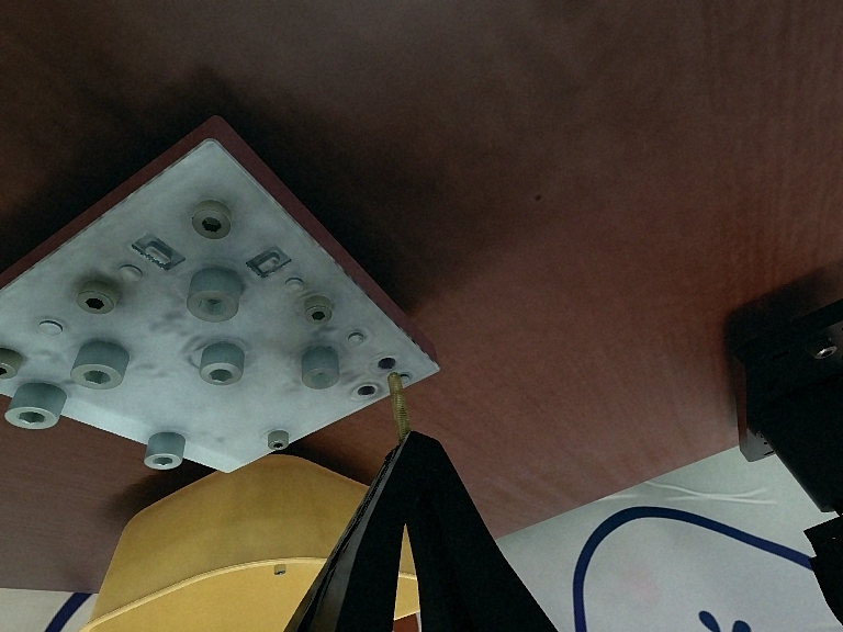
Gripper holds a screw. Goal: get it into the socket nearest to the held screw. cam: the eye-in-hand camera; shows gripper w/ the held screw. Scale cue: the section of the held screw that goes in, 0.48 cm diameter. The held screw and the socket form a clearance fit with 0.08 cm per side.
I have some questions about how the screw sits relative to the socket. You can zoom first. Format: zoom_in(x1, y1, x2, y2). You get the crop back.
zoom_in(330, 330, 460, 460)
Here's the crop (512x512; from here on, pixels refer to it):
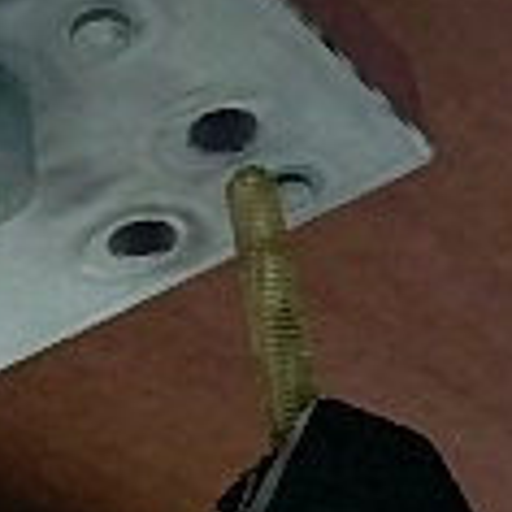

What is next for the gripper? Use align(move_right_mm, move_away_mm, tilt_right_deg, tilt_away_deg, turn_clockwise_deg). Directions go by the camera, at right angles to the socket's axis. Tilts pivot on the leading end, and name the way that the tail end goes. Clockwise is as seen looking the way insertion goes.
align(-1.6, -2.4, 0, 0, 0)

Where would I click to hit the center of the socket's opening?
(223, 132)

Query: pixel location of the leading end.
(249, 176)

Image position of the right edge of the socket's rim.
(258, 126)

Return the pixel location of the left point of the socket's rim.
(187, 139)

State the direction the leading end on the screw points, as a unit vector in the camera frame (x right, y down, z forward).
[-0.20, -0.72, 0.67]

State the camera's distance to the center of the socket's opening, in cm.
16.3 cm

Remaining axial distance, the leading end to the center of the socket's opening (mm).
3.7 mm

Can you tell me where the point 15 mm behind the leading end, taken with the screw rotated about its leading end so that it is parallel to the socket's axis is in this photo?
(275, 316)

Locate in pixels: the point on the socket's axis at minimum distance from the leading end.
(228, 164)

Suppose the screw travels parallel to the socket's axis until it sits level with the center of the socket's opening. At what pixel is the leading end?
(243, 144)
